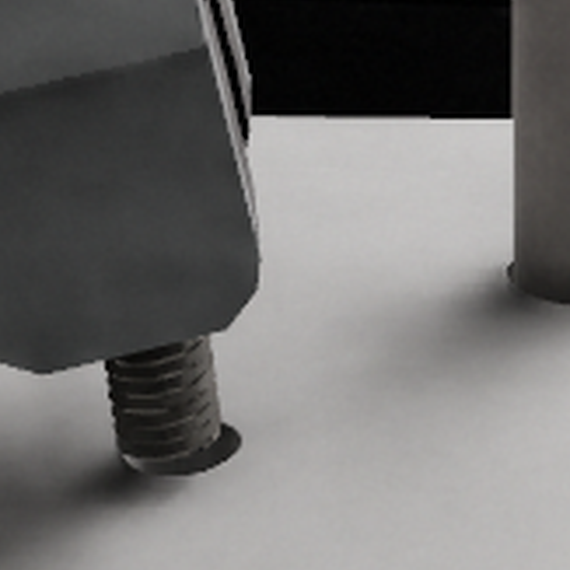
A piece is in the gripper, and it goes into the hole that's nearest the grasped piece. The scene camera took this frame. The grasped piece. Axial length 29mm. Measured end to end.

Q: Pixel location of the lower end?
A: (169, 436)
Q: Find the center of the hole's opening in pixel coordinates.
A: (182, 444)
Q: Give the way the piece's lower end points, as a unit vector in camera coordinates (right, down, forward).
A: [0.08, 0.95, 0.31]
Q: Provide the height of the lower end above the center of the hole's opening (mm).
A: 1.9 mm
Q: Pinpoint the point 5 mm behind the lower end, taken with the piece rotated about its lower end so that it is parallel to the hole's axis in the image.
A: (165, 376)
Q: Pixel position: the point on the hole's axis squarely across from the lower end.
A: (181, 422)
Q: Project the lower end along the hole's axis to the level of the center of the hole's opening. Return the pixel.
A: (171, 459)
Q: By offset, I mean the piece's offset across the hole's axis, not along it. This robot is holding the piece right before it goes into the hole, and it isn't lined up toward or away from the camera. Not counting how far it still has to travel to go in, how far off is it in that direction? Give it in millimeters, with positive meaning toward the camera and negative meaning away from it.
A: +2.1 mm
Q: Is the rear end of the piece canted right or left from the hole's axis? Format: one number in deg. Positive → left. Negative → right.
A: 3
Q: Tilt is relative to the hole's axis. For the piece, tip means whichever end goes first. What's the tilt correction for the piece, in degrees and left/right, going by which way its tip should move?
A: 3° left
